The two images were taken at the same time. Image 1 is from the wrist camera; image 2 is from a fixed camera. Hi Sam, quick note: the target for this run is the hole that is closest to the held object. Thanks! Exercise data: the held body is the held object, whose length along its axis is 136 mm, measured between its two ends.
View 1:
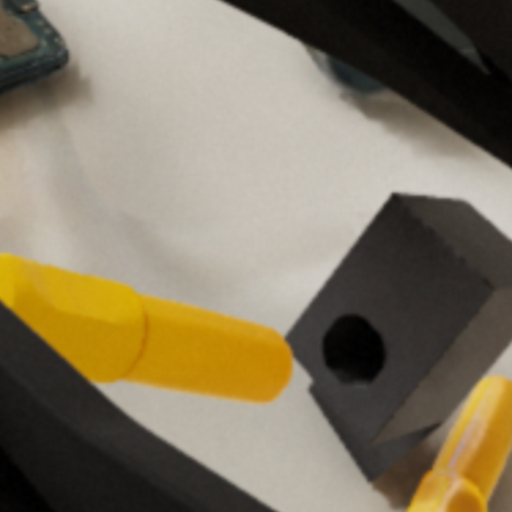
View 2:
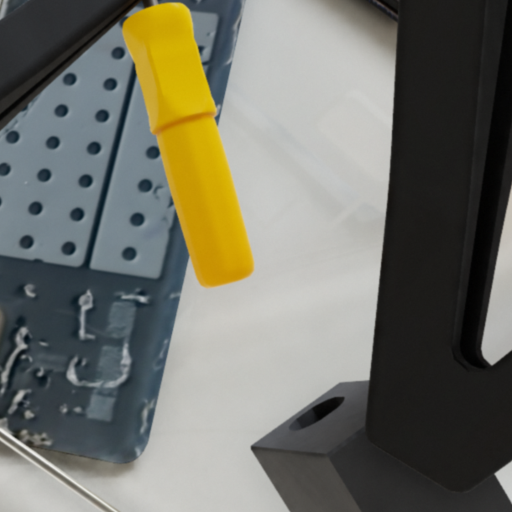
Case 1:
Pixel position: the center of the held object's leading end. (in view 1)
(272, 367)
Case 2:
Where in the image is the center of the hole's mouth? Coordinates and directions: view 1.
(353, 350)
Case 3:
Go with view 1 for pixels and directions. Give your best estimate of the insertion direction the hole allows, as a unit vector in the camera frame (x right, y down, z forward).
[0.63, 0.17, 0.76]
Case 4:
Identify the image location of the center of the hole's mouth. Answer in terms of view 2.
(316, 413)
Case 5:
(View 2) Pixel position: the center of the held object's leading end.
(229, 283)
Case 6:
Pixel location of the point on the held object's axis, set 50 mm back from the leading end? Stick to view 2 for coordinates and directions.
(155, 23)
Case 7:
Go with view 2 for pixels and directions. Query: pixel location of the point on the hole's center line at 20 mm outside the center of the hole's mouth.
(263, 326)
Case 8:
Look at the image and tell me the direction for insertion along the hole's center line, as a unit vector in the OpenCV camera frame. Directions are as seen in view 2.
[0.53, 0.84, 0.11]
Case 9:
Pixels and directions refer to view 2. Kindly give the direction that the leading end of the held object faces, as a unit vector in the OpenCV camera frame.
[0.28, 0.96, 0.07]
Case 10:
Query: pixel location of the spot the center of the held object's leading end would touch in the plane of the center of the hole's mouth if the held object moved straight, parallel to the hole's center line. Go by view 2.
(312, 419)
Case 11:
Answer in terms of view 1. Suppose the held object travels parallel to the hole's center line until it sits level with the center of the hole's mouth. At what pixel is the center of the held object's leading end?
(367, 351)
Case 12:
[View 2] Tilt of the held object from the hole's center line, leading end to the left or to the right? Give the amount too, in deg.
Left, 15.7°
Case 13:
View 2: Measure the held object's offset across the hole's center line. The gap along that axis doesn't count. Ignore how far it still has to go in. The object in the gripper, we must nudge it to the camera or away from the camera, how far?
Away from the camera, 2.6 mm.
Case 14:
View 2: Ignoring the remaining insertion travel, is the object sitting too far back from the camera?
No.
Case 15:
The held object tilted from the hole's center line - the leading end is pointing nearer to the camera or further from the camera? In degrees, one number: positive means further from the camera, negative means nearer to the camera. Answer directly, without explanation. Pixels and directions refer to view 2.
-3.9
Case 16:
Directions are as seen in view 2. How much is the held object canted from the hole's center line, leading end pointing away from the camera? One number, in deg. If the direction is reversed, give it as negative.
-3.9
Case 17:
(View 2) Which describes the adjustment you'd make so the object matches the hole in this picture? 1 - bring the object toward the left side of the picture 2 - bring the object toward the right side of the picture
2
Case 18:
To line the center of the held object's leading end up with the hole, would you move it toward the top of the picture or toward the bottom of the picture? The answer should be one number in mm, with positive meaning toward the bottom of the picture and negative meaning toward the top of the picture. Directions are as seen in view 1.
-0.5
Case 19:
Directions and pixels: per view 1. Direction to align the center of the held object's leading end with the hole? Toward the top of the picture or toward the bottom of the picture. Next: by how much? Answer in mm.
Up, 0.5 mm
